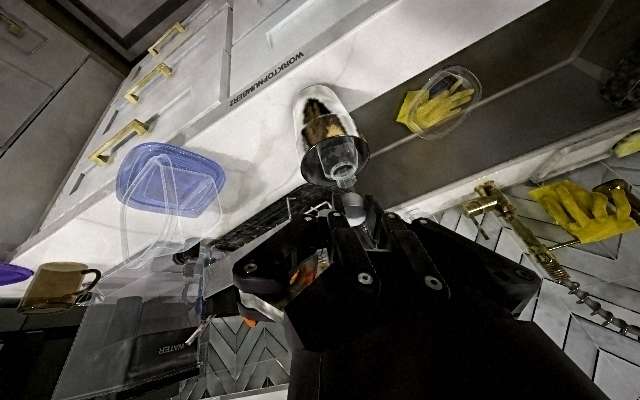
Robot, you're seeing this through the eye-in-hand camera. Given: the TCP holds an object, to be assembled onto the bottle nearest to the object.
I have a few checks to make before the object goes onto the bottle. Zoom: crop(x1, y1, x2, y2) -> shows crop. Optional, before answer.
crop(290, 160, 390, 260)
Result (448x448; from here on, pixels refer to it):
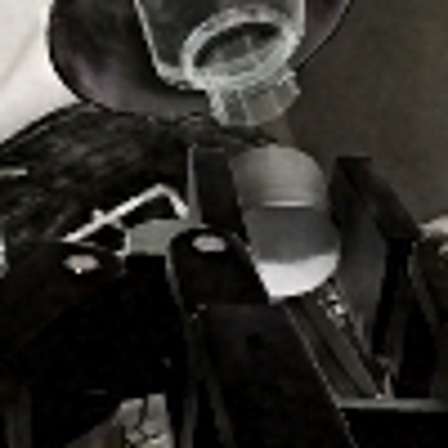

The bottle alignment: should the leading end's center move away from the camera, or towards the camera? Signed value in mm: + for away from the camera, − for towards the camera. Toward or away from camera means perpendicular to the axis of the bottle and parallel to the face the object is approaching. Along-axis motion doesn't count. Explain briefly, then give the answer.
Leading end at (267, 191), bottle at (256, 101)
Gap along the axis ≈ 15.8 mm
Pushed straight on, it lands at (245, 129)
Its miss has a component of 21.9 px away from the camera
Scale that way ≈ 2.63 px/mm
Offset = 21.9 / 2.63 = 8.3 mm
Final answer: -8.3

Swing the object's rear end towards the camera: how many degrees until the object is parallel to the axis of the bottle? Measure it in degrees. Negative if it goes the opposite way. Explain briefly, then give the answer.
If it were straight, the object would be seen about 62° from end-on
It's seen about 39° from end-on
Its rear end leans 62 - 39 = 23° towards the camera, so its leading end points away from the camera
Final answer: -23

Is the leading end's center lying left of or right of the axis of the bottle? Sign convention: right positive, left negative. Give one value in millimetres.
-4.2

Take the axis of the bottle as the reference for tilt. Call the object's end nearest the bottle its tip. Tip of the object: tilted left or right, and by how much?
Right by 5°

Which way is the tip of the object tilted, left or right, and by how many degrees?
Right, 5 degrees

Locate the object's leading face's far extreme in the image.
(281, 233)

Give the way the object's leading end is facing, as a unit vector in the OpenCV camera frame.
[0.00, -0.60, 0.80]
